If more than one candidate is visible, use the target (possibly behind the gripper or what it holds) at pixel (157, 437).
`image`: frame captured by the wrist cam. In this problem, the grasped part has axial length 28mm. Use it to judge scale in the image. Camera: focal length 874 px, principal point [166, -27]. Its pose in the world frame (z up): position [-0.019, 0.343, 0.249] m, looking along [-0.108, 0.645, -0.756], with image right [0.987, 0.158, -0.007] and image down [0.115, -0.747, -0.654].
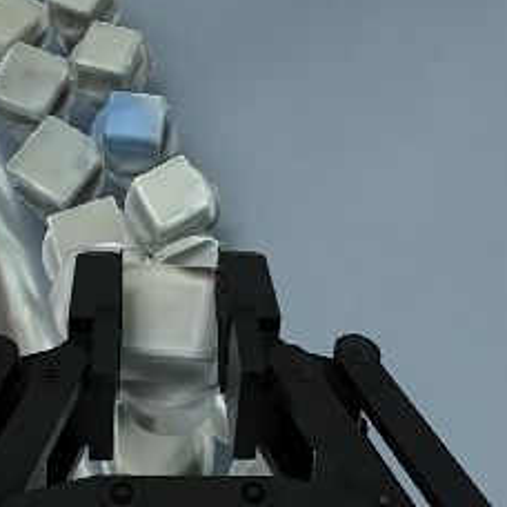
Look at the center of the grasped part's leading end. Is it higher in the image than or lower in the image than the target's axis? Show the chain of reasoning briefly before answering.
Lower end at [169, 391], target at [157, 437]
Gap along the axis ≈ 28.3 mm
Pushed straight on, it lands at [169, 427]
Its miss has a component of 9.5 px toward the top of the picture
Scale that way ≈ 4.84 px/mm
Offset = 9.5 / 4.84 = 2.0 mm
Answer: Higher

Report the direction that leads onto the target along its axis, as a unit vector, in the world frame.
[0.00, 0.00, -1.00]

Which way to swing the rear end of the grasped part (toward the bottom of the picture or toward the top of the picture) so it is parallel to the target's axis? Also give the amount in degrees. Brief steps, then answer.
Lower end at [169, 391]
20 mm back along its center line: [167, 332]
If it were straight, that would be at [168, 359]
The difference has a component of 28.2 px toward the top of the picture
At about 5.49 px/mm, that's 28.2 / 5.49 = 5.1 mm
Its rear end leans asin(5.1 / 20) = 15° that way, so its lower end points toward the bottom of the picture
Answer: Down, 15 degrees

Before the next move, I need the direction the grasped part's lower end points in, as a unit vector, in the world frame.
[0.05, -0.25, -0.97]

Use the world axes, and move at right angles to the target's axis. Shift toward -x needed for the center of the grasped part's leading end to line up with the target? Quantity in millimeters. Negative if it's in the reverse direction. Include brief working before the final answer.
Move to the right ≈ -2.8 mm, along [0.99, 0.16, 0.00]
Move toward the bottom of the picture ≈ 2.0 mm, along [0.16, -0.99, 0.00]
x: -2.8 × 0.99 + 2.0 × 0.16 = -2.5 mm
Answer: 2.5

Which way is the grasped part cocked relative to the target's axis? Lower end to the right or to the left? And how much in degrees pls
0 degrees

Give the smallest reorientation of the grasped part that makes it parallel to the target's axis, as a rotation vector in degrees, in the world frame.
[15, 3, 0]
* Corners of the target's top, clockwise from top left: [113, 399], [191, 388], [203, 476], [120, 488]
